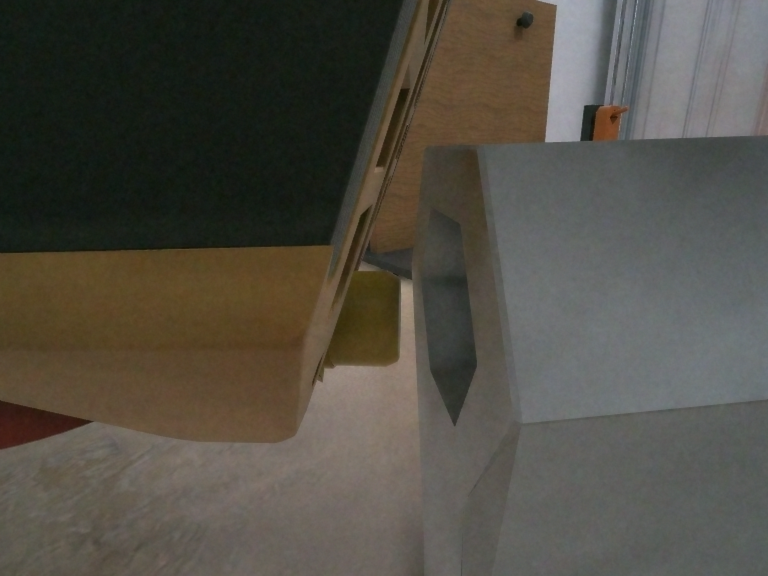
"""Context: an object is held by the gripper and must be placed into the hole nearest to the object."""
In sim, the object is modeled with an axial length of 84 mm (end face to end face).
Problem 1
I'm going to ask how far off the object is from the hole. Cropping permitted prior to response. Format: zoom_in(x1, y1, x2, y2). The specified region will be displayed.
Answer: zoom_in(270, 140, 620, 490)
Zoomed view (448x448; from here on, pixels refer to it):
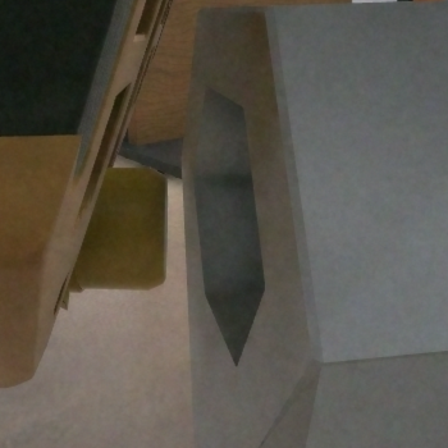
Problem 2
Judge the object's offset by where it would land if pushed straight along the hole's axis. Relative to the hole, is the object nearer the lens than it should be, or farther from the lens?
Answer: Farther
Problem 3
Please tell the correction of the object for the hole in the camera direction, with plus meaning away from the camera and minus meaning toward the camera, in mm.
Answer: -4.6 mm
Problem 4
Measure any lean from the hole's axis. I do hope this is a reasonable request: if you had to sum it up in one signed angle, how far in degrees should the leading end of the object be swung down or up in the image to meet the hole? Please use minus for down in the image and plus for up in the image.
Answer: +5.2°
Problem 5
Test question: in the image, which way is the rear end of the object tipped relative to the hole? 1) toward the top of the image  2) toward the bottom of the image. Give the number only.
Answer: 1
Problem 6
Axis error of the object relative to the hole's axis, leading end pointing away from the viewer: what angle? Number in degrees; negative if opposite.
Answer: -8.8
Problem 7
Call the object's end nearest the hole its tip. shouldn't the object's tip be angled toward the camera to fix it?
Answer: no
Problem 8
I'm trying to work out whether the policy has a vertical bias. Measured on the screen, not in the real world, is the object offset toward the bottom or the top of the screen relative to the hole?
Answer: Bottom
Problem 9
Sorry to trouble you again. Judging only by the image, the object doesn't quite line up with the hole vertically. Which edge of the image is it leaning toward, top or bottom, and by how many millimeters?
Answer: Bottom, 0.7 mm
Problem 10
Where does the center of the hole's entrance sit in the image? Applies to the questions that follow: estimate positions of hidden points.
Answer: x=220, y=219
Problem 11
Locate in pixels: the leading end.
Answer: x=166, y=229
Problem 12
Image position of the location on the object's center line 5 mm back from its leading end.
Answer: x=125, y=228
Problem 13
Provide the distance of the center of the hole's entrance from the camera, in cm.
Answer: 6.3 cm
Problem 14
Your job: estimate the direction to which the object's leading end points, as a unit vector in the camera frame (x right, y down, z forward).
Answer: [1.00, 0.02, -0.06]
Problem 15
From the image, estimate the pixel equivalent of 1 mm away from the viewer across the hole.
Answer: 2.0
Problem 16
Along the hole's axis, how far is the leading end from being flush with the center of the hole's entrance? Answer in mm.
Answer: 5.8 mm
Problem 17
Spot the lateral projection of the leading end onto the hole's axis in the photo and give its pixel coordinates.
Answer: x=171, y=223
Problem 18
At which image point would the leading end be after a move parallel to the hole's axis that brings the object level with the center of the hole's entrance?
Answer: x=212, y=225
